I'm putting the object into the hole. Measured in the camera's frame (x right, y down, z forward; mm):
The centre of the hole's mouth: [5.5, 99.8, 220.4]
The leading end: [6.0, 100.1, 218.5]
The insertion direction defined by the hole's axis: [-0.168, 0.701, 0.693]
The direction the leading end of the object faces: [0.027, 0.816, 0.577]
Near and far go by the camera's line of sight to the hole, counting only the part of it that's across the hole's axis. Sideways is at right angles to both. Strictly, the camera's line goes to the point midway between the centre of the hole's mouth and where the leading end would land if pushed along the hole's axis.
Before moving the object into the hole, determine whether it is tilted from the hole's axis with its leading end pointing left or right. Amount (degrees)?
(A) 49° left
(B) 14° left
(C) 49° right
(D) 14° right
D
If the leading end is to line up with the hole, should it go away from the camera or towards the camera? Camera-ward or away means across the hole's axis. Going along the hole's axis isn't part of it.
Away
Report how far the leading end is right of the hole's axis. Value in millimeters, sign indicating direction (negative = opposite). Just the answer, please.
1.0
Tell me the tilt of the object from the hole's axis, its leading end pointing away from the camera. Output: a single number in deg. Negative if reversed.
-3
